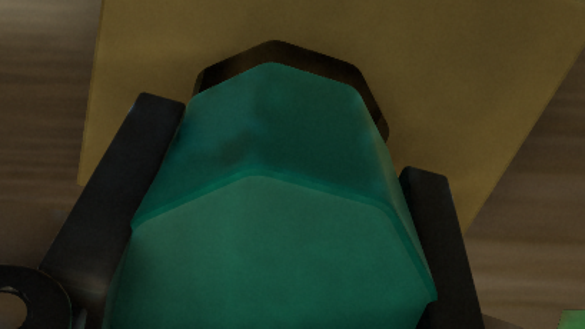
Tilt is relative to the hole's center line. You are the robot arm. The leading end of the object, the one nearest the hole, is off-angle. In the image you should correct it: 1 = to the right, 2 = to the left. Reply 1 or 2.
1
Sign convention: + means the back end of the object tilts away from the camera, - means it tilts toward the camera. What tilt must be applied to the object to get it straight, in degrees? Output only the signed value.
+8
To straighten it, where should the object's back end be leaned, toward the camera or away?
It should be leaned away from the camera.
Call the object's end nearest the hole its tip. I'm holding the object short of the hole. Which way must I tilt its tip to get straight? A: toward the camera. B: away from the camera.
A
